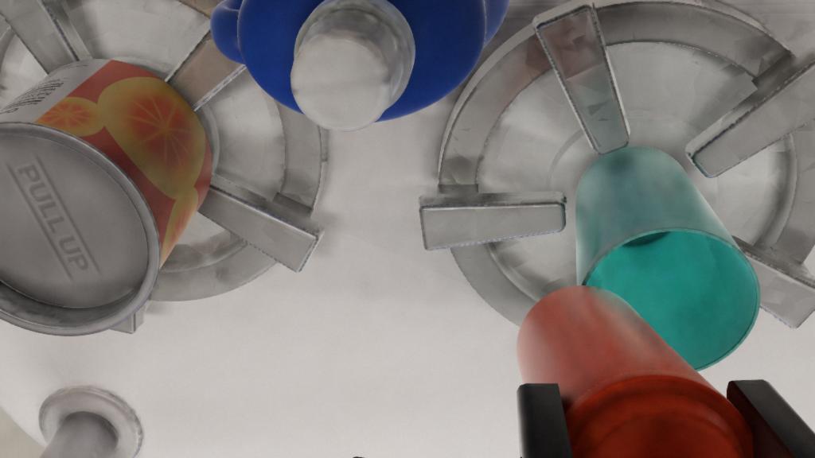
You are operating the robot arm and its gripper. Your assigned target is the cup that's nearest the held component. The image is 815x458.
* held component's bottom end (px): (581, 349)
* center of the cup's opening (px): (667, 306)
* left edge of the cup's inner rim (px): (582, 323)
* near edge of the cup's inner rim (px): (652, 233)
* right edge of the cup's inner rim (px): (756, 288)
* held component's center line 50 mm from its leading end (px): (617, 408)
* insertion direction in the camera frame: [0.08, -0.47, 0.88]
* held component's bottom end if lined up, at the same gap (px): (674, 326)
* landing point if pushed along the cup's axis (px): (578, 329)

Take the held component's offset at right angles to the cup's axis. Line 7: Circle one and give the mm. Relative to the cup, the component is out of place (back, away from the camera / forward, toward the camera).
Back, away from the camera, 2 mm

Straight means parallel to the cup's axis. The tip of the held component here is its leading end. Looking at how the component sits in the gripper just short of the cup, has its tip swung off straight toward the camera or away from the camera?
Its tip has swung 20° away from the camera.

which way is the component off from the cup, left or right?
left

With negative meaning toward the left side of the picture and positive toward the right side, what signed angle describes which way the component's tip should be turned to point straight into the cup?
+8°

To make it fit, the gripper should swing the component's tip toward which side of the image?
Right
